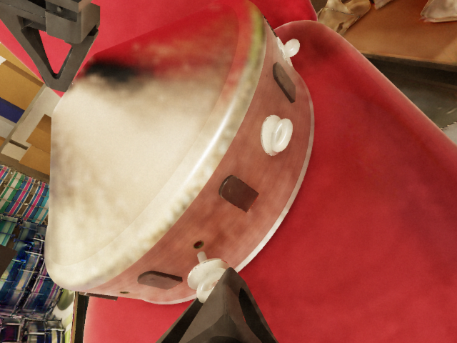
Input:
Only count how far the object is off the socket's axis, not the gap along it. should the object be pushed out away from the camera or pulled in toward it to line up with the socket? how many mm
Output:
pulled in toward the camera, 6.7 mm

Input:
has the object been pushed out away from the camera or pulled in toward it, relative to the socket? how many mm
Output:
pushed out away from the camera, 6.7 mm
